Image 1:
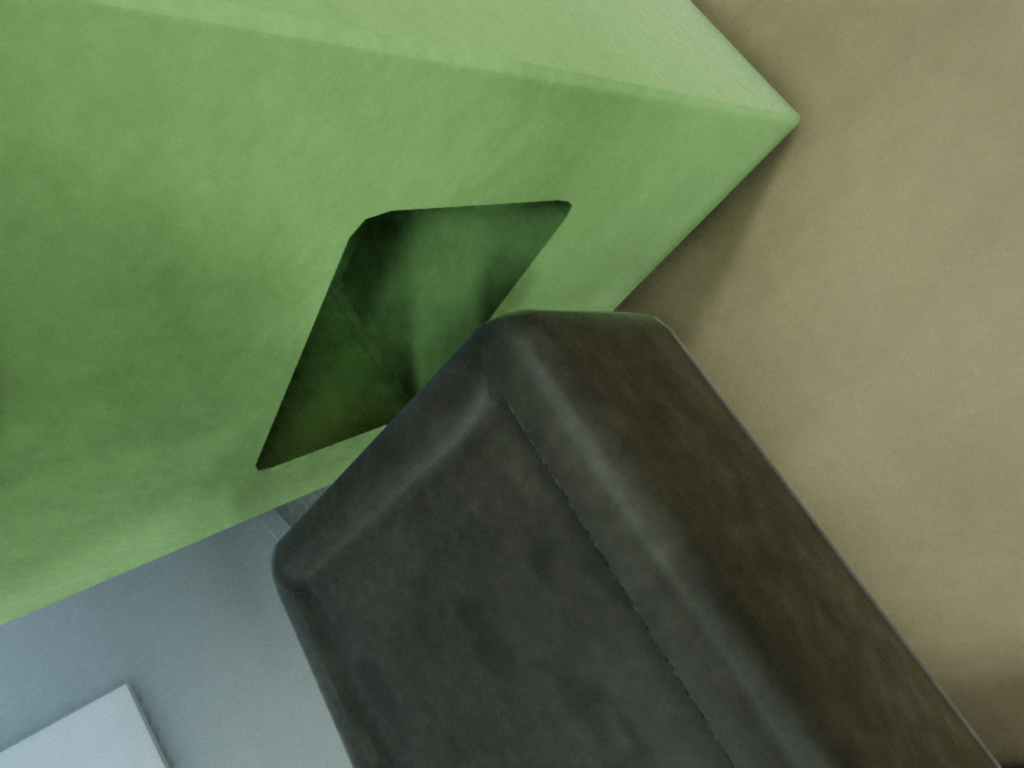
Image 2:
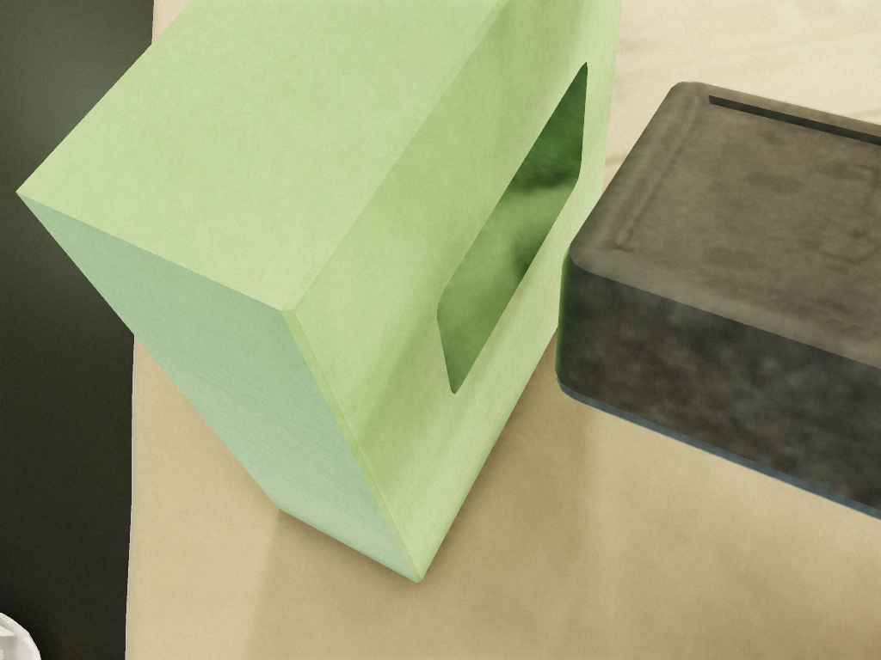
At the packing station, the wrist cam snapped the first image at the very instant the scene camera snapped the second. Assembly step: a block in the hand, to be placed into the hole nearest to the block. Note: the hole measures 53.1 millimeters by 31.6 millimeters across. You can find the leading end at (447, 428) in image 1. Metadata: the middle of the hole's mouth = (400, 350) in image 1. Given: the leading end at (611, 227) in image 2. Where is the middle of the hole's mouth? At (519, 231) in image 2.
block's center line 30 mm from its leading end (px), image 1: (583, 664)
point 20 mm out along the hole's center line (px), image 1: (477, 473)
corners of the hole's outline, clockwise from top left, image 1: (359, 212), (580, 198), (418, 412), (251, 475)
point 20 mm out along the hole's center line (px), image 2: (632, 273)
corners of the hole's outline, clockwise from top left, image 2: (589, 53), (580, 177), (452, 400), (434, 305)
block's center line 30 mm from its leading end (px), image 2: (801, 285)
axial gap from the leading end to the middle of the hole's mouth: 14.2 mm
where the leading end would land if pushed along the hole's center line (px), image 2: (531, 198)
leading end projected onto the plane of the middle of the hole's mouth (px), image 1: (389, 336)

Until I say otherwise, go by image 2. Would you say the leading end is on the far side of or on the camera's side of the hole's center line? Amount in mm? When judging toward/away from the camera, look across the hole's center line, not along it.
camera's side, 0.5 mm

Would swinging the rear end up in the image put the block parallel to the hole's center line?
no

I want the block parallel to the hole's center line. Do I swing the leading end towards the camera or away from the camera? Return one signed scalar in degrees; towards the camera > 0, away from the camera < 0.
2

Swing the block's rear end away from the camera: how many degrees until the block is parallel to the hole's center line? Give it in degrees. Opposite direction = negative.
2

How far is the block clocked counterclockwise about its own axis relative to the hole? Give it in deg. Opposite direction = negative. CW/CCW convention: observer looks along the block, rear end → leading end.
-12

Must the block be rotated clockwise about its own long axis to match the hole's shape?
no

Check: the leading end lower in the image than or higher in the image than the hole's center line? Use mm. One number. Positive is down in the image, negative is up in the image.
-5.7

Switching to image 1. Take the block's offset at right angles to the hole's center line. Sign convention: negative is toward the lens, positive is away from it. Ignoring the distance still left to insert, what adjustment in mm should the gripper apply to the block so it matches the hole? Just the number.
5.7

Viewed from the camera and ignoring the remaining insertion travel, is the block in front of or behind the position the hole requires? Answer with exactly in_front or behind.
in_front
